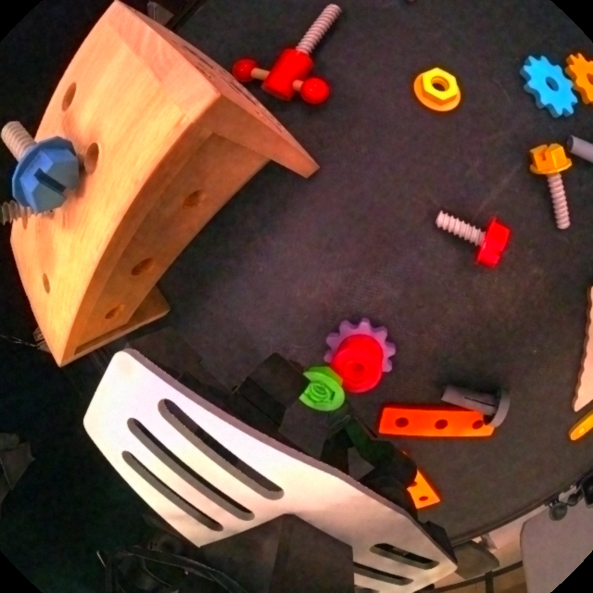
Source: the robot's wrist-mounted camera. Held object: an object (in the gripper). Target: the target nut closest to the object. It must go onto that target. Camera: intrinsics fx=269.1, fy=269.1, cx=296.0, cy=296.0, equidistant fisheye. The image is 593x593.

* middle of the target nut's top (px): (355, 371)
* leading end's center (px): (324, 380)
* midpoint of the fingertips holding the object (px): (315, 387)
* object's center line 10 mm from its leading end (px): (319, 390)
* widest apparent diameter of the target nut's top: 53 px
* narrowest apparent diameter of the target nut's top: 45 px
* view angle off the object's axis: 46°
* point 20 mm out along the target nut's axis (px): (351, 388)
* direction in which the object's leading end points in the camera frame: [0.40, -0.41, 0.82]
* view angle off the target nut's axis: 32°
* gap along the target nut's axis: 3 mm
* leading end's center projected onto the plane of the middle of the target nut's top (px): (325, 378)
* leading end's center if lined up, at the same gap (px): (355, 373)
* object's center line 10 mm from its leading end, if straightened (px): (321, 388)
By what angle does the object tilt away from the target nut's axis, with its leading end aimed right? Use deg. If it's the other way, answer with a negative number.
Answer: 4
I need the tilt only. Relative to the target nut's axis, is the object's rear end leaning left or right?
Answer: left
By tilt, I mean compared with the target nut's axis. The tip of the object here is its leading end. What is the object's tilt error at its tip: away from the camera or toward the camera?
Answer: The tip is off by 11° toward the camera.
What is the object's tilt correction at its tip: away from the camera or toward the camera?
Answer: The tip needs 11° away from the camera.
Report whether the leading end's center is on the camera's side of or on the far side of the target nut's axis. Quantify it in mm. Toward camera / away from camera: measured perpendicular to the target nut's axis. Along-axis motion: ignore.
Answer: far side, 12 mm
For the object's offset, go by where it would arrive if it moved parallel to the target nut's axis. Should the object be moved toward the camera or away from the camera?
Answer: toward the camera
